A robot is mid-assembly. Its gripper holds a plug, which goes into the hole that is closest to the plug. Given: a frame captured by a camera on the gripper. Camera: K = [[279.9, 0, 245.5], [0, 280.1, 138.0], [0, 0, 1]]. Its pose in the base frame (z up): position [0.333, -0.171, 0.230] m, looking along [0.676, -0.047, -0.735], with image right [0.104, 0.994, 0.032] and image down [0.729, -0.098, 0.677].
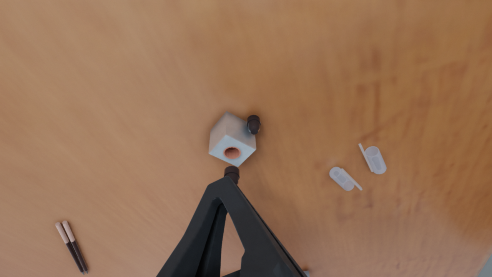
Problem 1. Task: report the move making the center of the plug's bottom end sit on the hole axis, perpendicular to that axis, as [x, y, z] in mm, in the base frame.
[2.5, -0.3, 0.0]
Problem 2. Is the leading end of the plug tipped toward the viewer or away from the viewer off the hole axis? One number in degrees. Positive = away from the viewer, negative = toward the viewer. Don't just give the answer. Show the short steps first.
Leading end at x=231, y=169
10 mm back along its center line: x=231, y=183
If it were straight, that would be at x=231, y=183
The difference has a component of 0.2 px away from the viewer
At about 1.11 px/mm, that's 0.2 / 1.11 = 0.2 mm
Its rear end leans asin(0.2 / 10) = 1° that way, so its leading end points toward the viewer
Answer: -1
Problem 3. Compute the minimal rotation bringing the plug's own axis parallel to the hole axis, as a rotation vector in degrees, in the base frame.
[-1, -1, 0]
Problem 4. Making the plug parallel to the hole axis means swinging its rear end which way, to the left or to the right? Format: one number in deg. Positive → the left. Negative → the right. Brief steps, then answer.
Leading end at x=231, y=169
10 mm back along its center line: x=231, y=183
If it were straight, that would be at x=231, y=183
The difference has a component of 0.2 px to the left
At about 1.77 px/mm, that's 0.2 / 1.77 = 0.1 mm
Its rear end leans asin(0.1 / 10) = 1° that way, so its leading end points to the right
Answer: -1
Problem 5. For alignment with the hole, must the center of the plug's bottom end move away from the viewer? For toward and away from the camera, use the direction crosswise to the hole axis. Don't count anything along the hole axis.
Yes
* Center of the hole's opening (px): x=232, y=152
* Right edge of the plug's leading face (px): x=239, y=169
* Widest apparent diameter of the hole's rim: 15 px
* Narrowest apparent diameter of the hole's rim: 10 px
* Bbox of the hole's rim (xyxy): [224, 147, 239, 158]
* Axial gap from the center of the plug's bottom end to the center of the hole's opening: 16.5 mm
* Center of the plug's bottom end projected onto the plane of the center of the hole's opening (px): x=232, y=150
